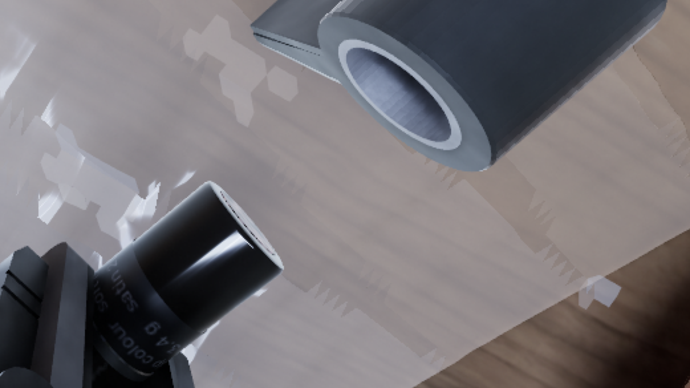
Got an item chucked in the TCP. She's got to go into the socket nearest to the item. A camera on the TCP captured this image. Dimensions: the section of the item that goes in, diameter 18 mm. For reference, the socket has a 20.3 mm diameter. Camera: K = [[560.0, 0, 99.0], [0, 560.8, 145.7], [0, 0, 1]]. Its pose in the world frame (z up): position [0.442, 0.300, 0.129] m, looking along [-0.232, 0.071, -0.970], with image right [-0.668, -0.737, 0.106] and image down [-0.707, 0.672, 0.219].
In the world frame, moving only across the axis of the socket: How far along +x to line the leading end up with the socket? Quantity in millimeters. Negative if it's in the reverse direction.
-2
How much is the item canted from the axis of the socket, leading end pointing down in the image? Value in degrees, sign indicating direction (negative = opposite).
3
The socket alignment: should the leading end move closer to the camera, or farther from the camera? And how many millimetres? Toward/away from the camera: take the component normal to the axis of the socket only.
4 mm farther
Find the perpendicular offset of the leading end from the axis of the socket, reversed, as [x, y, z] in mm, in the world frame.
[-2.0, 0.0, -3.2]
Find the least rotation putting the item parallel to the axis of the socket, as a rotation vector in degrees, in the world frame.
[8, 0, -1]
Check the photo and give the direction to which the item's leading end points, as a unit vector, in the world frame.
[0.02, -0.99, 0.13]
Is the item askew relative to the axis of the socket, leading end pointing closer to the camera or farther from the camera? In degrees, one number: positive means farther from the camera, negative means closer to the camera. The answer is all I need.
-7
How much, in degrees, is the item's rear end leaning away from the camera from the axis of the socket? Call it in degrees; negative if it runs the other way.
7
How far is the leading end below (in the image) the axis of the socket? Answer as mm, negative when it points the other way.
0
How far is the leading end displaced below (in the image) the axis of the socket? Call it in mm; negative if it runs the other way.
0
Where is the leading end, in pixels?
(248, 221)
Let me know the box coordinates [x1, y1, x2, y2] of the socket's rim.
[345, 47, 451, 141]
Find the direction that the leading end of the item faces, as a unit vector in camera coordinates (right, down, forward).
[0.73, -0.65, -0.20]
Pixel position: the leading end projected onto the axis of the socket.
(248, 223)
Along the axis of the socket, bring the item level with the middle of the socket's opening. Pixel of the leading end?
(400, 88)
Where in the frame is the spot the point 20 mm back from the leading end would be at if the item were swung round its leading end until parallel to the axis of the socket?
(154, 304)
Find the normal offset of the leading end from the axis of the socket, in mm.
4
